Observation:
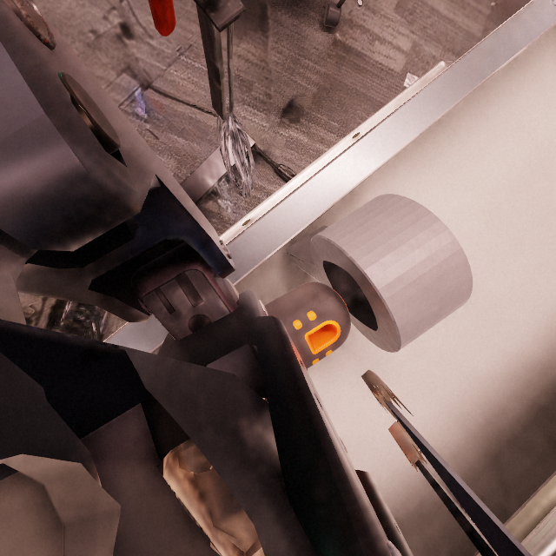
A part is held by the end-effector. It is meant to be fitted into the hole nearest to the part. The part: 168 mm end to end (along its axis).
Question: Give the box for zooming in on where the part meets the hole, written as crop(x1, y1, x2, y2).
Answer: crop(290, 230, 450, 390)
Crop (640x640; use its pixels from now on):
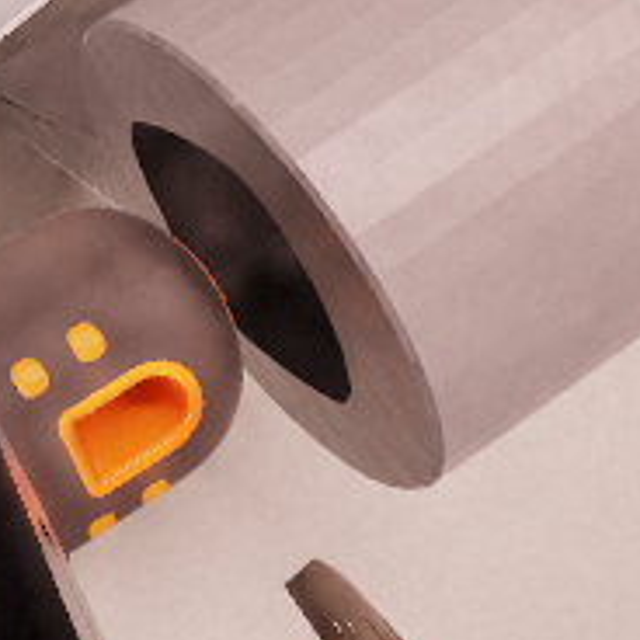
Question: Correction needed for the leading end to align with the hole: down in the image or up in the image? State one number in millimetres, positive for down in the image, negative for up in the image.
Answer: -1
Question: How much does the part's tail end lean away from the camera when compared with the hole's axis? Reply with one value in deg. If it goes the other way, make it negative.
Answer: -7
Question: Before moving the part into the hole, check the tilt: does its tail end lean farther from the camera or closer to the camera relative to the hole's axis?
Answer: closer
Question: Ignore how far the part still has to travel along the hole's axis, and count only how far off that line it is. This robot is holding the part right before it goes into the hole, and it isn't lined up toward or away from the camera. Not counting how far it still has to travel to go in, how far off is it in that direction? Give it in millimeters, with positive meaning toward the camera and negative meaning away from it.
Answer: -3 mm
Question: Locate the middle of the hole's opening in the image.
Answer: x=232, y=257
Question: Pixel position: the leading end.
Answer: x=202, y=285
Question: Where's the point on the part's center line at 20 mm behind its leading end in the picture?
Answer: x=55, y=378
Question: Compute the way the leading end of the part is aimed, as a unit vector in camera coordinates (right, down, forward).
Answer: [0.85, -0.49, 0.21]
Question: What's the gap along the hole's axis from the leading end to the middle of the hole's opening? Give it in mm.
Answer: 4 mm
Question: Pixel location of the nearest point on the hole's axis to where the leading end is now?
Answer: x=204, y=276
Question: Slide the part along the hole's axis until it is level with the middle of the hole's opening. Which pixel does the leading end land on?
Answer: x=229, y=266
